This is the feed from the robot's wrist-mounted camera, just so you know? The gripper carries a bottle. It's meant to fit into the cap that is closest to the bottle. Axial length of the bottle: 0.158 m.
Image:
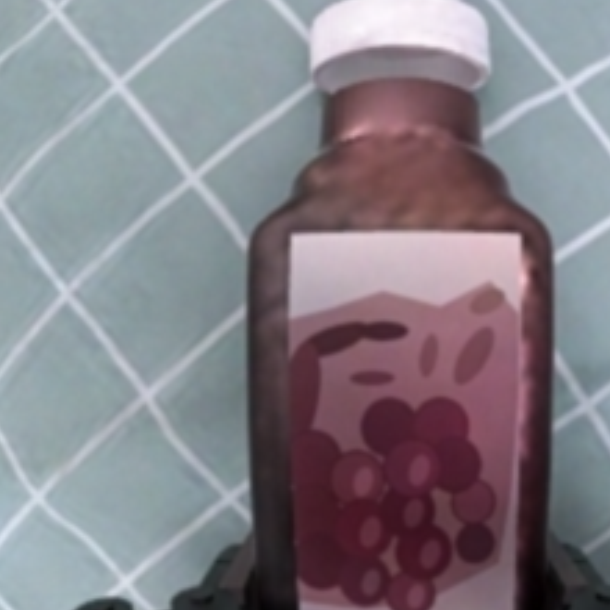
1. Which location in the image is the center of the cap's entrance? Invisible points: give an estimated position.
x=400, y=76
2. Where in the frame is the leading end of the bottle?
x=400, y=112
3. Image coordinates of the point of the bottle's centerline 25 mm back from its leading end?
x=401, y=213
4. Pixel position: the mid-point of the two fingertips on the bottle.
x=401, y=564
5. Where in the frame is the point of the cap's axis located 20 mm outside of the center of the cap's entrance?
x=401, y=156
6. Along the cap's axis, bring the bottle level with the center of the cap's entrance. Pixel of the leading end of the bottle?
x=400, y=74
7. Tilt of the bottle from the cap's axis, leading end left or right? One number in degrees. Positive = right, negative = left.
0
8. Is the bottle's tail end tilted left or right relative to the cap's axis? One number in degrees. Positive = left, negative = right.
0
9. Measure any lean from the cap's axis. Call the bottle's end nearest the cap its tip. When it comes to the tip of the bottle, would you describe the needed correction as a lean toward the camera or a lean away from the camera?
Toward
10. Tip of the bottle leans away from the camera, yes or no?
Yes
